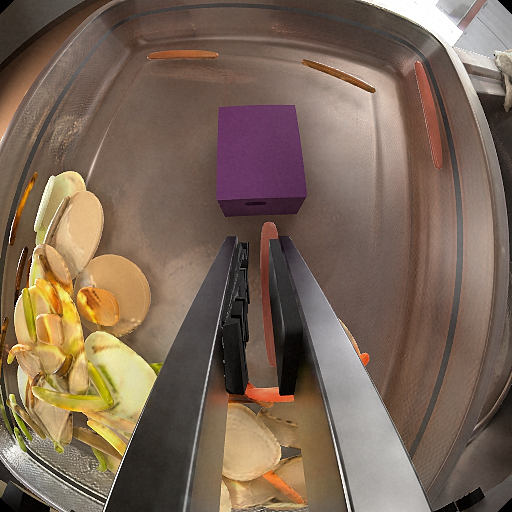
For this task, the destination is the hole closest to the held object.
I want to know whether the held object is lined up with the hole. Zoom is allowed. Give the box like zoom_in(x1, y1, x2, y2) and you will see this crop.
zoom_in(230, 160, 330, 260)
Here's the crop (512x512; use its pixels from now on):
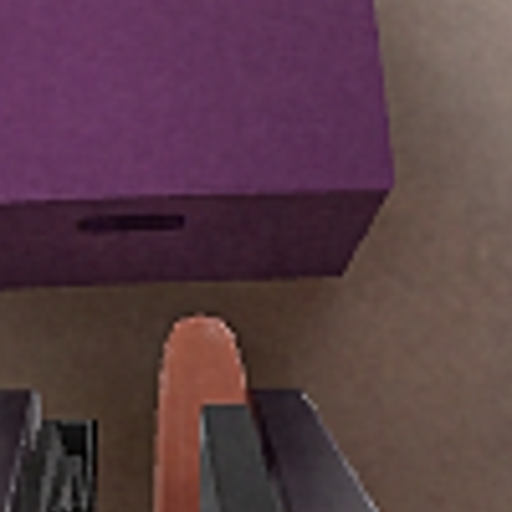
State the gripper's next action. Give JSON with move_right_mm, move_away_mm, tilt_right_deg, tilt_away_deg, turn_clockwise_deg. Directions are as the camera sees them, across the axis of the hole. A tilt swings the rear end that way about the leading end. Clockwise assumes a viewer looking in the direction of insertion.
{"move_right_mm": -4.6, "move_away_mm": 1.4, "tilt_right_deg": -1, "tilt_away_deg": -1, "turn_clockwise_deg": 0}
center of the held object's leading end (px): (198, 316)
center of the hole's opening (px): (132, 223)
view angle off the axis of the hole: 71 deg
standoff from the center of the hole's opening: 0.008 m
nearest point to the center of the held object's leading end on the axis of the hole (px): (136, 324)
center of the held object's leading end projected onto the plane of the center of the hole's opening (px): (193, 214)
